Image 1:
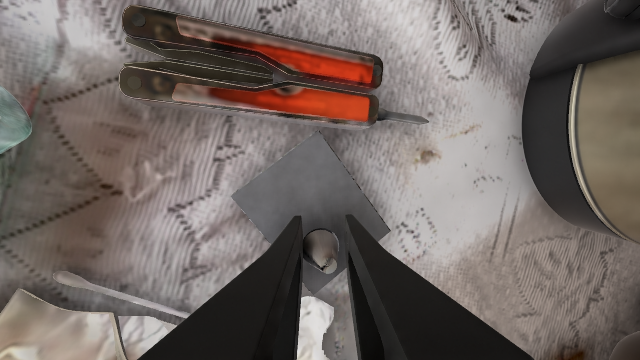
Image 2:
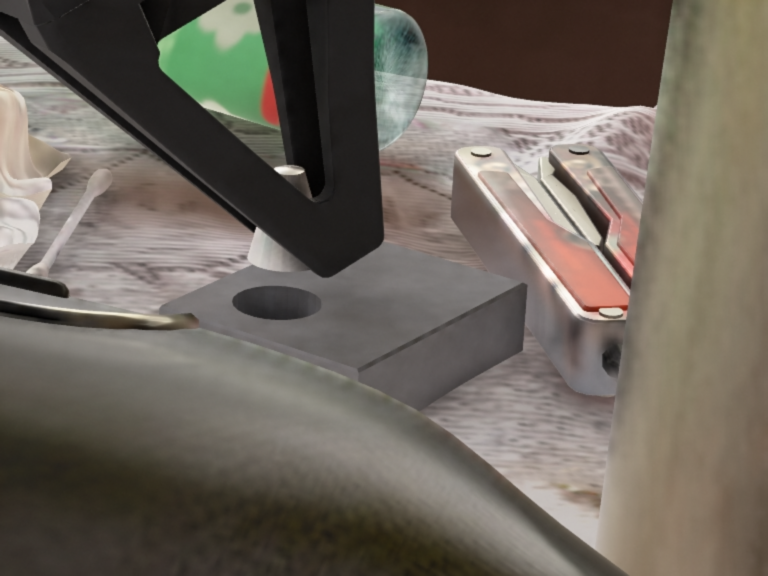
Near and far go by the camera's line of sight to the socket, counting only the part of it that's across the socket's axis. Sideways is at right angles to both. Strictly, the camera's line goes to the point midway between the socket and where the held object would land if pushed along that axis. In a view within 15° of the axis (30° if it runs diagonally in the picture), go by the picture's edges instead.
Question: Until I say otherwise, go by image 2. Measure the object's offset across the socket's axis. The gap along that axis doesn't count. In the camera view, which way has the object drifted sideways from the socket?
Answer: To the right

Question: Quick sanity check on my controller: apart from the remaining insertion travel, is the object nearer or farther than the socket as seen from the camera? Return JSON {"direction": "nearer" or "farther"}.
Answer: {"direction": "farther"}

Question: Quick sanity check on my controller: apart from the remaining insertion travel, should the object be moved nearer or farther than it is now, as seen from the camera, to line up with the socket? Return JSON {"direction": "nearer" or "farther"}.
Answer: {"direction": "nearer"}

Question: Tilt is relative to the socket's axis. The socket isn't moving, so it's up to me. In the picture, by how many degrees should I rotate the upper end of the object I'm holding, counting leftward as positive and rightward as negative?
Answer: -2°

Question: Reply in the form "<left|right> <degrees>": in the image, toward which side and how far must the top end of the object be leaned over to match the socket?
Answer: right 2
